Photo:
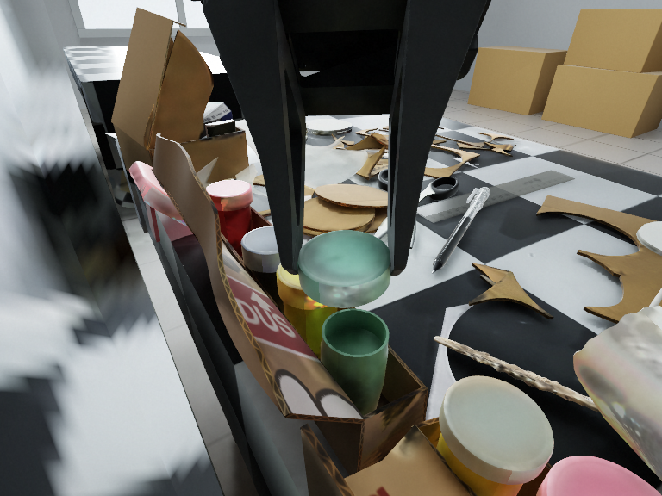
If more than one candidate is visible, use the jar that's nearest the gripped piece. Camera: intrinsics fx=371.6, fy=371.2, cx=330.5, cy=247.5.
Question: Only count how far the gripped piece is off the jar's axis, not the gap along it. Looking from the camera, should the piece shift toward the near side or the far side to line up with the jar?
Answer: Far side

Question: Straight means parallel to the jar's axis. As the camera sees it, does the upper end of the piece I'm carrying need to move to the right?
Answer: Yes

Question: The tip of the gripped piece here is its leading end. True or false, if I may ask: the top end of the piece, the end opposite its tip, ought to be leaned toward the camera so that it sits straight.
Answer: False

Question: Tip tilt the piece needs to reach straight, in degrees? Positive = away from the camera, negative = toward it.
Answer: -4°

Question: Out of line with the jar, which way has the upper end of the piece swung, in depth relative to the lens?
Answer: Toward the lens

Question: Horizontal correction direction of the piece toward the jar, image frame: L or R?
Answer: R

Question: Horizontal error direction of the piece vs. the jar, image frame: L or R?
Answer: L
